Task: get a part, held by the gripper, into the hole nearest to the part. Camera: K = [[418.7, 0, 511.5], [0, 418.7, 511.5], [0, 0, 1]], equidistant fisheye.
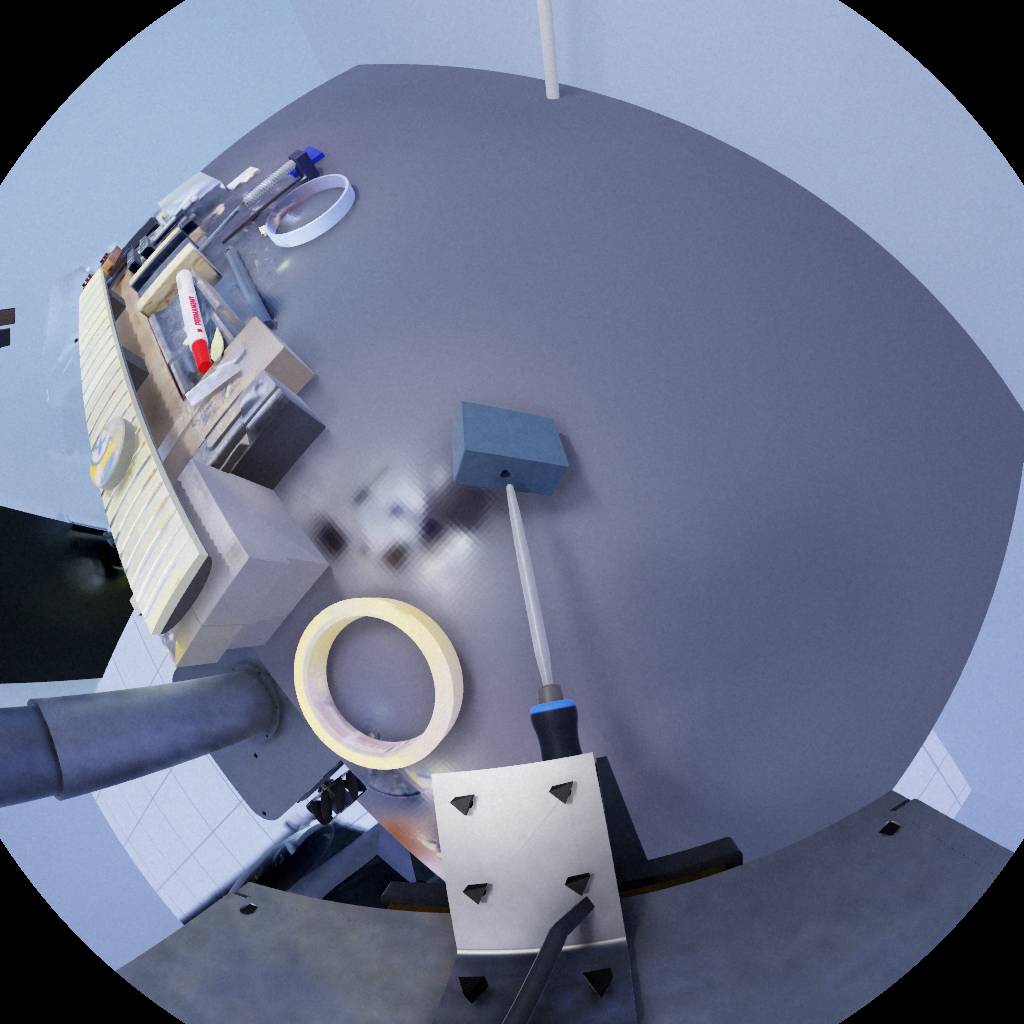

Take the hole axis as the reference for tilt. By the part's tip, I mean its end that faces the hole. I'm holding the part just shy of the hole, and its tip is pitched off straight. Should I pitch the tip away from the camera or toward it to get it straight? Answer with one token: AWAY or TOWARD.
AWAY
